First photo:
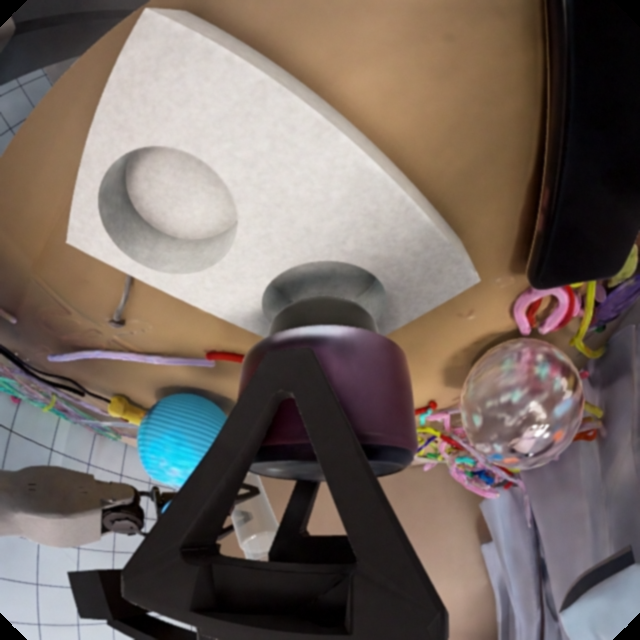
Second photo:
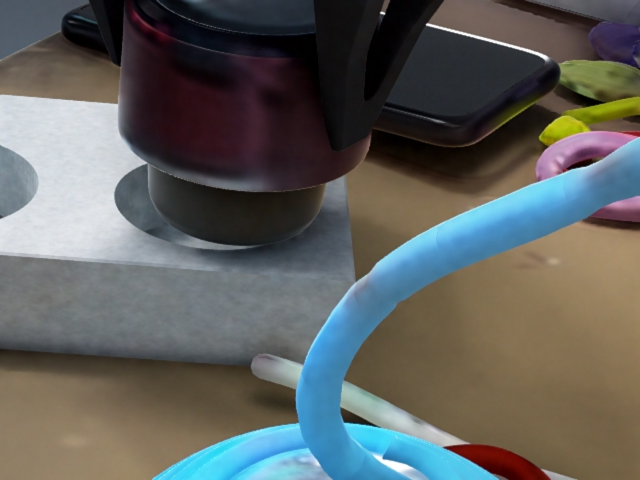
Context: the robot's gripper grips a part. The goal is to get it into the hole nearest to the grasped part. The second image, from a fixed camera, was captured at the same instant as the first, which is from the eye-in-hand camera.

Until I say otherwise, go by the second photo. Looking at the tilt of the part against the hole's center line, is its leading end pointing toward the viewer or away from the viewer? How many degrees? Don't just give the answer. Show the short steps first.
If it were straight, the part would be seen about 62° from end-on
It's seen about 61° from end-on
Its rear end leans 62 - 61 = 1° toward the viewer, so its leading end points away from the viewer
So: Away, 1°
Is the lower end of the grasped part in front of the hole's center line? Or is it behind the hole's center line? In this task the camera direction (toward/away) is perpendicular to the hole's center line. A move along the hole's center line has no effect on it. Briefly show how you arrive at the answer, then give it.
The second photo: leading end at (234, 206), hole at (210, 200)
The first photo: leading end at (323, 327), hole at (324, 307)
Let g be the gap along the axis, d the offset away from the second photo's camera, and s the offset to the right in the second photo
s ≈ 6.7 mm
In the second photo it looks -0.9 mm out along the axis: 0.88 g + 0.47 d = -0.9
In the first photo it looks 8.9 mm out along the axis: 0.78 g - 0.44 d + 0.45 s = 8.9
Solving: g = 3.1 mm, d = -7.8 mm
So: In front
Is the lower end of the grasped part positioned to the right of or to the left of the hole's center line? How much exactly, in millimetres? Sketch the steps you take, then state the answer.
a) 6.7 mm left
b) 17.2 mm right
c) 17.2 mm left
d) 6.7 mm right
Leading end at (234, 206), hole at (210, 200)
Gap along the axis ≈ 3.1 mm
Pushed straight in, it lands at (233, 216)
Its miss has a component of 24.0 px to the right
Scale that way ≈ 3.57 px/mm
Offset = 24.0 / 3.57 = 6.7 mm
So: d
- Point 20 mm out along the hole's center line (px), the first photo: (325, 346)
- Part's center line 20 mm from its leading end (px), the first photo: (323, 365)
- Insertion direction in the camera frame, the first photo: [-0.01, -0.80, 0.60]
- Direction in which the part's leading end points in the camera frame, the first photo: [0.00, -0.80, 0.59]
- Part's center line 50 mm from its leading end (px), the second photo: (248, 41)
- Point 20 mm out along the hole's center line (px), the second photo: (216, 137)
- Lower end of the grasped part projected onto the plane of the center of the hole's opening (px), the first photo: (322, 321)
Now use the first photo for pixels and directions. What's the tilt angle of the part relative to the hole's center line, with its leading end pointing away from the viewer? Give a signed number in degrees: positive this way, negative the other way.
0
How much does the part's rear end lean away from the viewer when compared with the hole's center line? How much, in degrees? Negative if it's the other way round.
0
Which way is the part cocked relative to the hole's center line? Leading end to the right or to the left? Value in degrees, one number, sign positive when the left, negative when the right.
-1
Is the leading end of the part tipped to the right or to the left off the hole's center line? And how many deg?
Right, 1°
